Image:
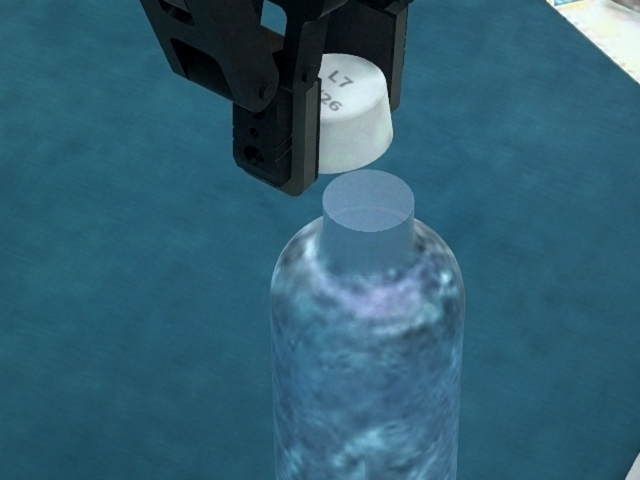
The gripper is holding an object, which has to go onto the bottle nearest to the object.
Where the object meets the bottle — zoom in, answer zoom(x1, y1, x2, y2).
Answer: zoom(140, 0, 490, 350)
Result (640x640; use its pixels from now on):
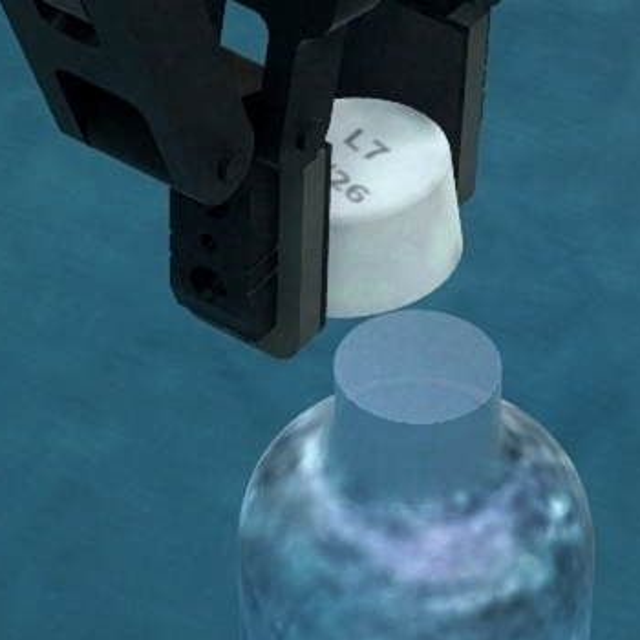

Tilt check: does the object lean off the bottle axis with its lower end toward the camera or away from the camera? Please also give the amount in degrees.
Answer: toward, 5°

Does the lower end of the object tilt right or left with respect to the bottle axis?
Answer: right

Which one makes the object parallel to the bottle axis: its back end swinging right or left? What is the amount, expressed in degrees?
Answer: right, 6°

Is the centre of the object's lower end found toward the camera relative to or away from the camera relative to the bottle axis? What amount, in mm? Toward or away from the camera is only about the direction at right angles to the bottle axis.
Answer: toward, 11 mm
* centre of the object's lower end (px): (353, 253)
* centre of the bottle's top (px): (417, 365)
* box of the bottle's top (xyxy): [333, 309, 501, 423]
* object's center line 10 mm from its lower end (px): (347, 197)
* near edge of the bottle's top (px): (416, 424)
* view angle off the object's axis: 55°
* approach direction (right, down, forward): [-0.01, 0.72, 0.69]
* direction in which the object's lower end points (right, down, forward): [0.10, 0.78, 0.62]
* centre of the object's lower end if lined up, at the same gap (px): (421, 206)
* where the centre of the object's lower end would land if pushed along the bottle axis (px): (351, 412)
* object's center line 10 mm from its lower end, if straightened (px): (354, 201)
